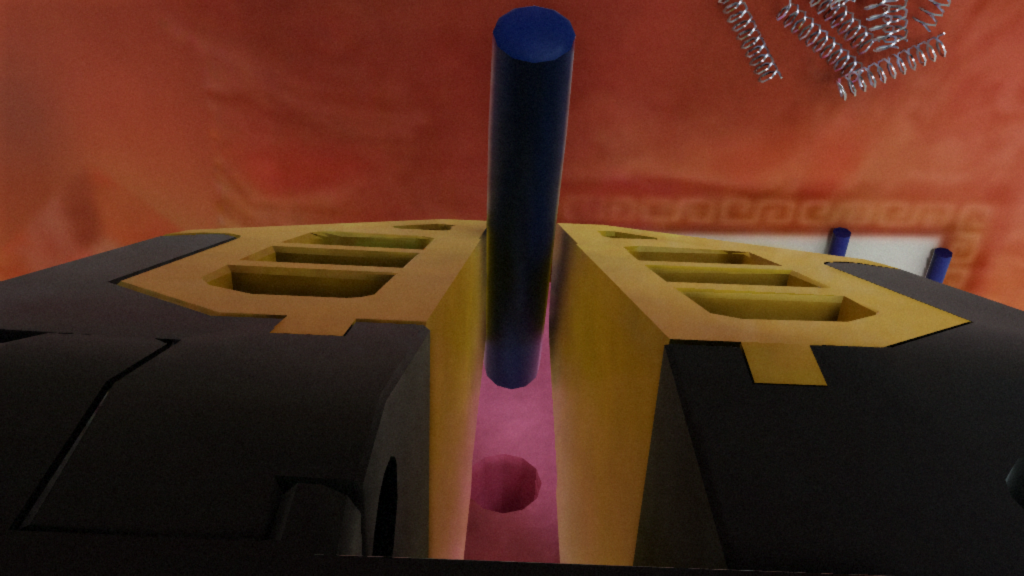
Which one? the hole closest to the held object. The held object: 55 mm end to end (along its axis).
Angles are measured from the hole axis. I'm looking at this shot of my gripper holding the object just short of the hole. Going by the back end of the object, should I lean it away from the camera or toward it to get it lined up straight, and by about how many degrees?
Away from the camera, 18°

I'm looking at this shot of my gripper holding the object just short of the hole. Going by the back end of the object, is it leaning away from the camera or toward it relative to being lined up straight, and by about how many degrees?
Toward the camera, 18°
